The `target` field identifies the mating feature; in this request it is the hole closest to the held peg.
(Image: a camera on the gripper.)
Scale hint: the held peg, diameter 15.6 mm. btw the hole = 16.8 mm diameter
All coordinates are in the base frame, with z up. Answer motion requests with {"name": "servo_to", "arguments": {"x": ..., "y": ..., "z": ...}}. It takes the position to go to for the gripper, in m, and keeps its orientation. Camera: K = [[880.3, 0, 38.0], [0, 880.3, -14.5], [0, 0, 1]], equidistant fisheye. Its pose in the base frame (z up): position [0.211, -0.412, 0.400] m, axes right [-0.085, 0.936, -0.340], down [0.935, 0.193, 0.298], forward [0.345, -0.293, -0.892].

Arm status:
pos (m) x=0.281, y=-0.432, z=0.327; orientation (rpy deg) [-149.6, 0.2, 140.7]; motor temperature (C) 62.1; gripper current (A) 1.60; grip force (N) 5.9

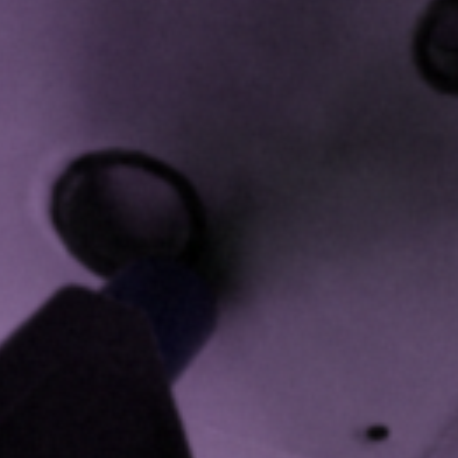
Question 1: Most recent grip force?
5.9 N
